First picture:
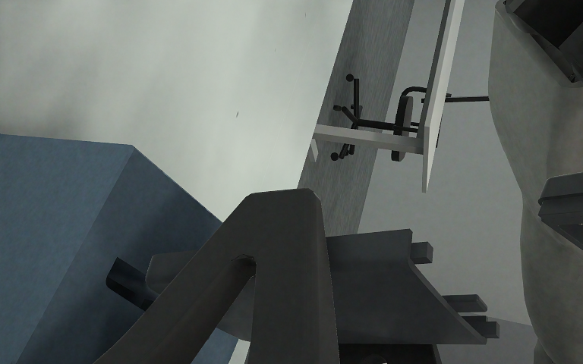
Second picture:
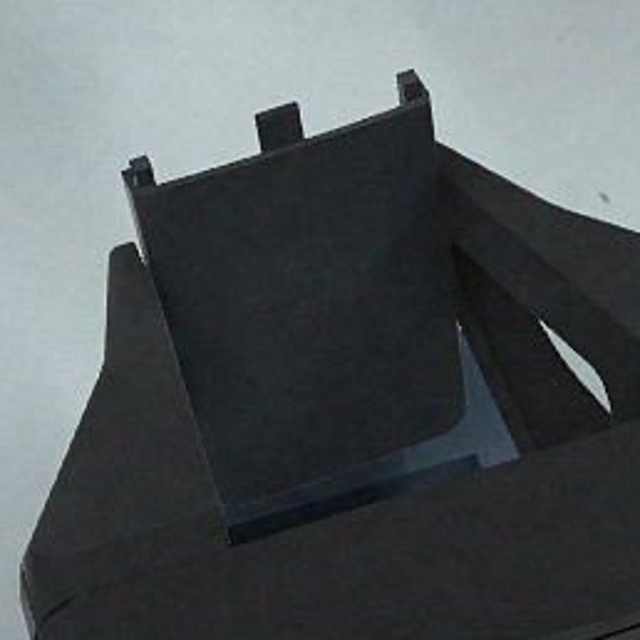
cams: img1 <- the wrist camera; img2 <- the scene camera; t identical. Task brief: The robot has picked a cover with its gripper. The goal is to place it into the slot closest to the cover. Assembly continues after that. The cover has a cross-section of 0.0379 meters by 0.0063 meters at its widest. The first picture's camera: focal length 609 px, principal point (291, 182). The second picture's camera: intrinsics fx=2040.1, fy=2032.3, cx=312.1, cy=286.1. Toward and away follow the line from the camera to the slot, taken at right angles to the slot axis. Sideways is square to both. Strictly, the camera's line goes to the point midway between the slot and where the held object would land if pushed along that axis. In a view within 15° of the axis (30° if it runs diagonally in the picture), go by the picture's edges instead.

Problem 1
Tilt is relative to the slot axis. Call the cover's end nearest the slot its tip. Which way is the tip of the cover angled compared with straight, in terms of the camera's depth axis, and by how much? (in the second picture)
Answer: Toward the camera, 10°
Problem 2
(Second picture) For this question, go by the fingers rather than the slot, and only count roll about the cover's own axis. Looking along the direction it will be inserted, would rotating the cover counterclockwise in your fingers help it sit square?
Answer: No
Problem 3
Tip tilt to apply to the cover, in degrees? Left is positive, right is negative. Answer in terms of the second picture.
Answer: +9°
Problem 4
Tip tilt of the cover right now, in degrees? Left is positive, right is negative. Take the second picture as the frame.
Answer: -9°
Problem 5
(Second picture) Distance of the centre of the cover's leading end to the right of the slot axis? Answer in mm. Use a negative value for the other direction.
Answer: -3.0
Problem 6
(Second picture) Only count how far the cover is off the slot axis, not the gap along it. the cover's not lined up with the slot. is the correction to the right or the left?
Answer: to the right
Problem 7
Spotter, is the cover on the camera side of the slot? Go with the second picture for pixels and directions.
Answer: No
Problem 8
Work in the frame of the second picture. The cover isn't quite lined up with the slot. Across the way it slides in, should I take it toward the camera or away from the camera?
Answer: toward
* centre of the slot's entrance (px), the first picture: (165, 305)
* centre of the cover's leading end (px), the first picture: (198, 304)
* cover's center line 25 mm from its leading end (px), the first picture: (292, 301)
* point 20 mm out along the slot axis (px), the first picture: (230, 324)
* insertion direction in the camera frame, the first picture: [-0.81, -0.09, 0.58]
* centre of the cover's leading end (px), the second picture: (340, 461)
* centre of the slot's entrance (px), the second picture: (359, 510)
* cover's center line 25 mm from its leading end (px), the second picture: (315, 332)
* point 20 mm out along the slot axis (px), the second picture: (363, 432)
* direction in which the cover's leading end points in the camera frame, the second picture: [0.14, 0.73, 0.67]
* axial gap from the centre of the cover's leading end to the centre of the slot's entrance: 11.5 mm
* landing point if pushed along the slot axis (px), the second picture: (338, 505)
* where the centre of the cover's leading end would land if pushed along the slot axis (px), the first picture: (162, 294)
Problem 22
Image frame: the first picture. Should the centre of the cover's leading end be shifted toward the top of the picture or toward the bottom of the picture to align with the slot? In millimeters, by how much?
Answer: 2.1 mm down
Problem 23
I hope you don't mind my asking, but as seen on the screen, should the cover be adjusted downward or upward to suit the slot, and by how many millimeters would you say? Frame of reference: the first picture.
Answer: Downward, 2.1 mm
